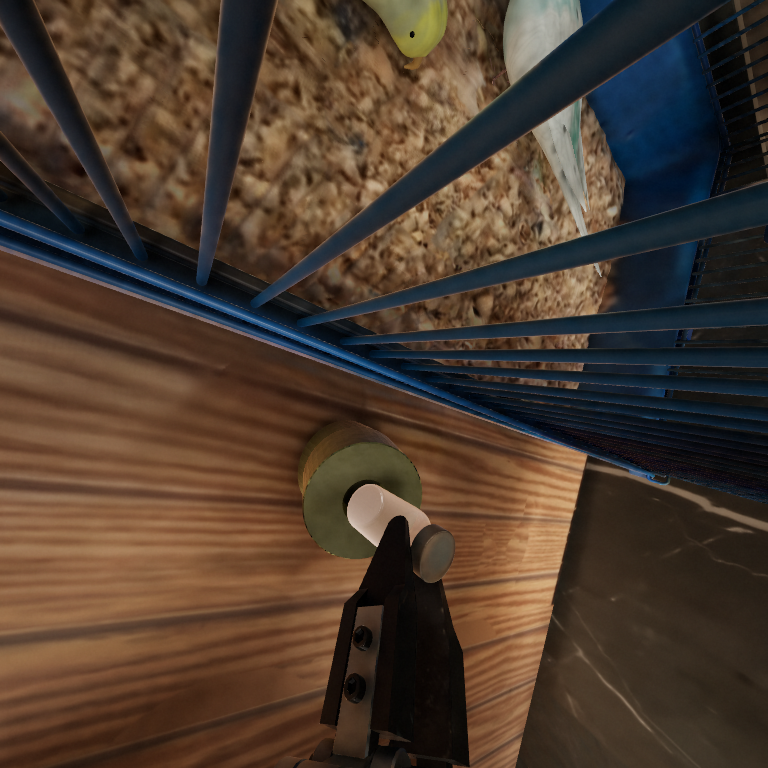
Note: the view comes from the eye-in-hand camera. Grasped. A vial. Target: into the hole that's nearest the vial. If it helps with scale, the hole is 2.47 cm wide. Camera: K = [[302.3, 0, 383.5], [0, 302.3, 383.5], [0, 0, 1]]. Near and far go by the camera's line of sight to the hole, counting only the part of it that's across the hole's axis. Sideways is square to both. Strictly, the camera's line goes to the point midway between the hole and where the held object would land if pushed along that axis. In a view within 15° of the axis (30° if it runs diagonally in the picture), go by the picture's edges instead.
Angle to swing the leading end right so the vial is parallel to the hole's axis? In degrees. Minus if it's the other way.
+20.8
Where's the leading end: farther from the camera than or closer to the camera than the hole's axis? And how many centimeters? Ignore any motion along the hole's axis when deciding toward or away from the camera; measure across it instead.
0.17 cm closer
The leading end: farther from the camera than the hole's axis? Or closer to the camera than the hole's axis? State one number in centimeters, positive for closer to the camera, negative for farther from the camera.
+0.17
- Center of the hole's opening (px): (365, 501)
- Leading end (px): (365, 505)
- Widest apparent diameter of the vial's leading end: 47 px
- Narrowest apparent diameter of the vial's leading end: 34 px
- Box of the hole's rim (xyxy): [342, 479, 387, 524]
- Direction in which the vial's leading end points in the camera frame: [-0.59, -0.06, 0.80]
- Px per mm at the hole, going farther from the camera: 1.7
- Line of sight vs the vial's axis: 40.8°
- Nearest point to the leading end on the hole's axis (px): (367, 507)
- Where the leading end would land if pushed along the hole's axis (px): (363, 499)
